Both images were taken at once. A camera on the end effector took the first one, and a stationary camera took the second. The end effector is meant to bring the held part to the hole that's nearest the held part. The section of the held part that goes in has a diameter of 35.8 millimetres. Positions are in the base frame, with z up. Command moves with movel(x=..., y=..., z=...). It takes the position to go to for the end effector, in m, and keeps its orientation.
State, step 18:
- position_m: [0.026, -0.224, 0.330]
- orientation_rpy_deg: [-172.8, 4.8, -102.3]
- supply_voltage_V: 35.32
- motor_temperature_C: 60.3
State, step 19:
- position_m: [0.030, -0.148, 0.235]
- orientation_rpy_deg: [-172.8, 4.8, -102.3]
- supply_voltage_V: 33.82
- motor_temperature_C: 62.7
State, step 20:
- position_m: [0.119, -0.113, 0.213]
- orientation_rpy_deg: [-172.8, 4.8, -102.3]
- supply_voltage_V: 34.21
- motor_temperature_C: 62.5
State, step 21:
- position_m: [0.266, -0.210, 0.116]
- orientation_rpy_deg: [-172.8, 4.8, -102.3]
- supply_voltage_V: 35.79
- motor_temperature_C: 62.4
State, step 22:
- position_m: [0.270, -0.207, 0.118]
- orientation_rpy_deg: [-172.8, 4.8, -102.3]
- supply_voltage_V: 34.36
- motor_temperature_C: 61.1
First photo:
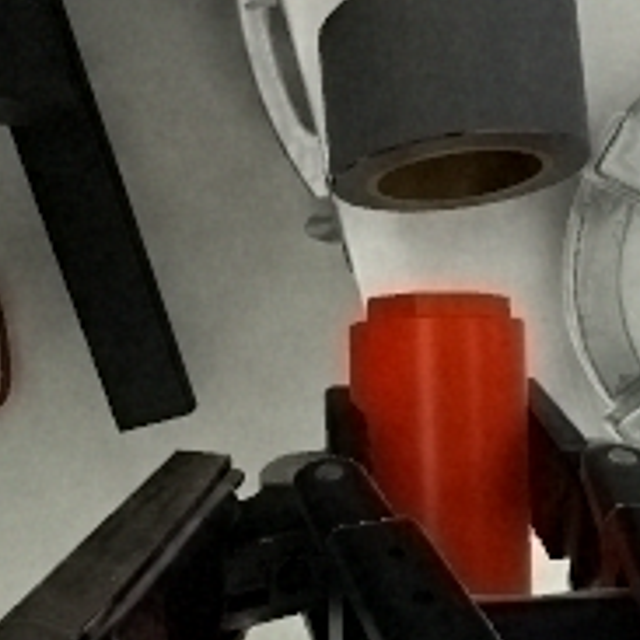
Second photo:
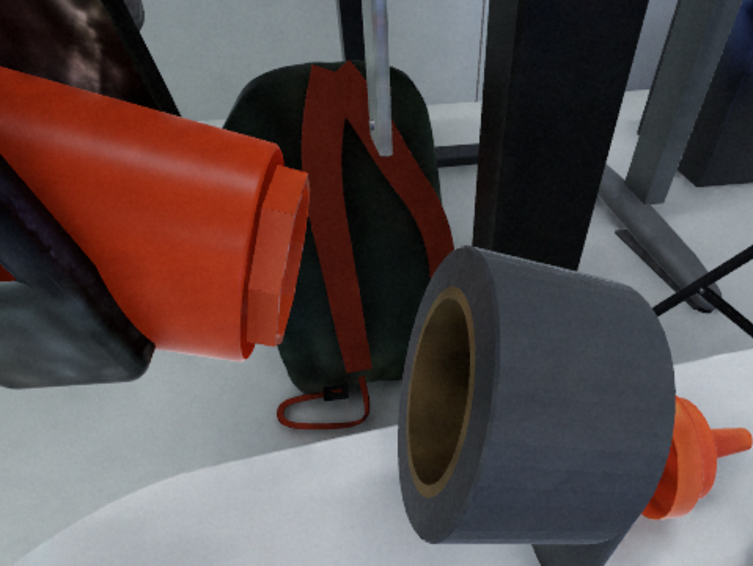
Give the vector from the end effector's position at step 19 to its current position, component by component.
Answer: [0.240, -0.059, -0.117]
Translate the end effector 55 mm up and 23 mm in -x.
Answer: movel(x=0.247, y=-0.207, z=0.173)
